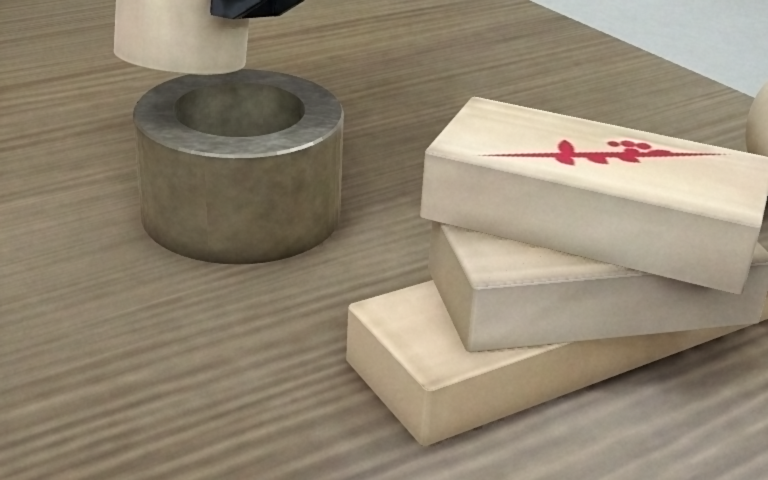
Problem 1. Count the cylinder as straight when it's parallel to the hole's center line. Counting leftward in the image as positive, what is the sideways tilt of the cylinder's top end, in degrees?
-6°

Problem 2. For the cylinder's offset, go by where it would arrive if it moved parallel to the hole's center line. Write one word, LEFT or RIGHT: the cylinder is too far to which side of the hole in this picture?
LEFT

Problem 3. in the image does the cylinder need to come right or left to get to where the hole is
right

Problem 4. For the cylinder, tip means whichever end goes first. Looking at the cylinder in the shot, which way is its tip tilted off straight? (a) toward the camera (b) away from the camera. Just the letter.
a

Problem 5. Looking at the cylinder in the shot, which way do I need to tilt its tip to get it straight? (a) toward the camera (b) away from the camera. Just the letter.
b
